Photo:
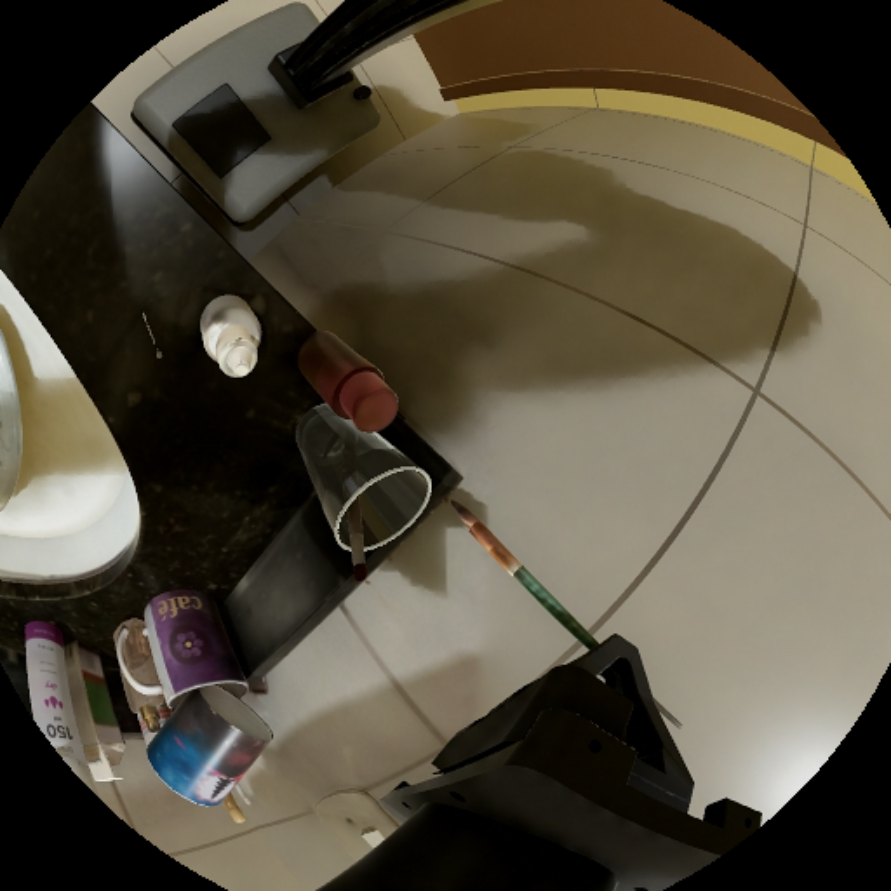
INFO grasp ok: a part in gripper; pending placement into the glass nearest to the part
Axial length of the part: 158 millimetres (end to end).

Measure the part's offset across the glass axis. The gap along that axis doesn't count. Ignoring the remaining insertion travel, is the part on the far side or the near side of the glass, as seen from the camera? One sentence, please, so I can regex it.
It is on the near side.
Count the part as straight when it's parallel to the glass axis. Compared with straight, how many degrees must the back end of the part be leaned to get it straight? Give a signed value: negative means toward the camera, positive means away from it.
+5.1°
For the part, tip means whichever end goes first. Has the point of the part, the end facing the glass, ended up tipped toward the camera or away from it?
Away from it
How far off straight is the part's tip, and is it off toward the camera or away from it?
5.1°, away from the camera
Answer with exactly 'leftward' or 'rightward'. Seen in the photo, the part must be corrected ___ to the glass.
leftward
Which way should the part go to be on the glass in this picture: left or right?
left
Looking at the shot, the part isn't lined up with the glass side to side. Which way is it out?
Right
